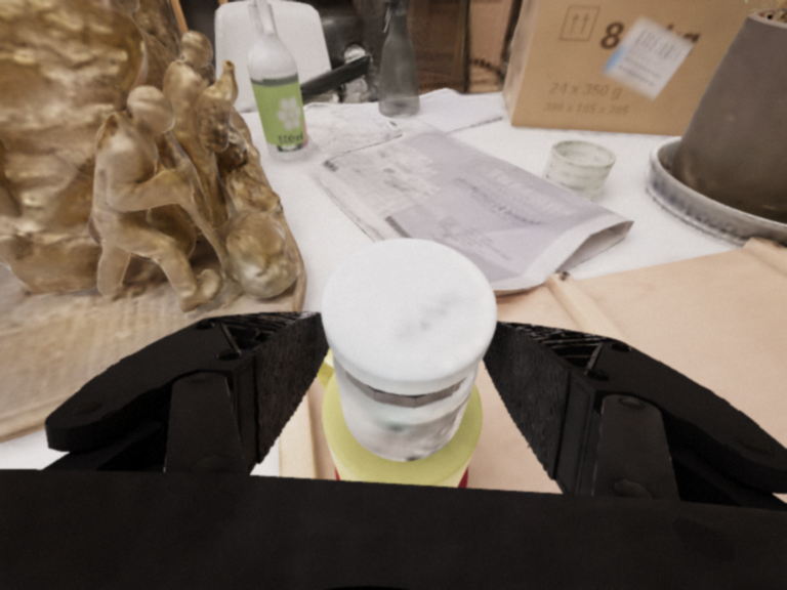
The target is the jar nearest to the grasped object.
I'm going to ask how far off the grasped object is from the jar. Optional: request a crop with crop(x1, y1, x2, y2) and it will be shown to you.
crop(280, 190, 510, 420)
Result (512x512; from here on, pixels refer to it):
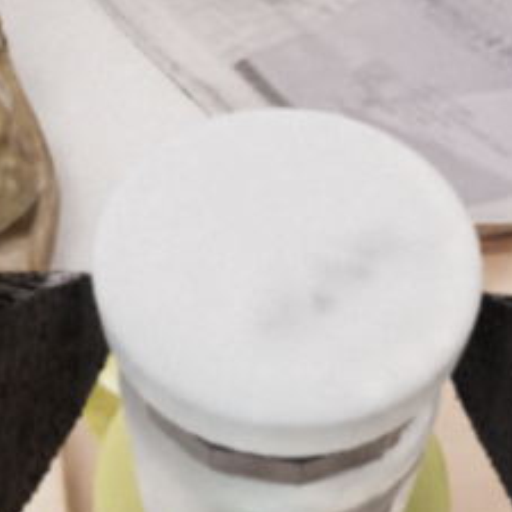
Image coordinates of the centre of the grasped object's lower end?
(284, 279)
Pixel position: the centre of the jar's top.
(282, 319)
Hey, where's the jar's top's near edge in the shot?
(272, 463)
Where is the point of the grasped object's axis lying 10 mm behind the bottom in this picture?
(287, 242)
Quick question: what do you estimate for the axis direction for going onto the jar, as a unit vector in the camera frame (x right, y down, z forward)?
[-0.01, 0.69, 0.72]
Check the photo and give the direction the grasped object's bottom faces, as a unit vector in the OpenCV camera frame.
[-0.02, 0.61, 0.79]
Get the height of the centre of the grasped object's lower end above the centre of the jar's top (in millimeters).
9.7
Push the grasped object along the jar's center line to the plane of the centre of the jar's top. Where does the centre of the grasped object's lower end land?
(281, 316)
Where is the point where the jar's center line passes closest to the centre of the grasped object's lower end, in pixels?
(284, 283)
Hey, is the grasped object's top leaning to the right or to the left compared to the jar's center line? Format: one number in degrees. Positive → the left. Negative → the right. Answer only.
-1
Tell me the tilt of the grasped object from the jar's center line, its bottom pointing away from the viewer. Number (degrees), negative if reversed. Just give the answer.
6
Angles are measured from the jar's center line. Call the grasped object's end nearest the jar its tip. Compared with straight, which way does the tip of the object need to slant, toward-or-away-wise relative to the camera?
Toward the camera
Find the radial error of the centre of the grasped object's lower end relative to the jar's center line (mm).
0.8
